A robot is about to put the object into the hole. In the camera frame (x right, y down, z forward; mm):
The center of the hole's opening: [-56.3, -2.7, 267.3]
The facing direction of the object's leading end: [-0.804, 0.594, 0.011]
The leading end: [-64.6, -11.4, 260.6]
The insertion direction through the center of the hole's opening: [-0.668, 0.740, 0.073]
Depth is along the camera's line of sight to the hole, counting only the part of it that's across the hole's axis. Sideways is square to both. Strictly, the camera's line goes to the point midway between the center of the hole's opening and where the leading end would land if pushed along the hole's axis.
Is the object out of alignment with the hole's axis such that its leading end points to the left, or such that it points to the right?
left
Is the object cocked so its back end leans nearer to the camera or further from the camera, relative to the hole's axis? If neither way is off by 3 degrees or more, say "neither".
neither
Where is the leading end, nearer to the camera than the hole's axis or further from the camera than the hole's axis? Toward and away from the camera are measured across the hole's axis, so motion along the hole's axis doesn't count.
nearer
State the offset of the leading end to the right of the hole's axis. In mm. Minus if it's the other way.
-13
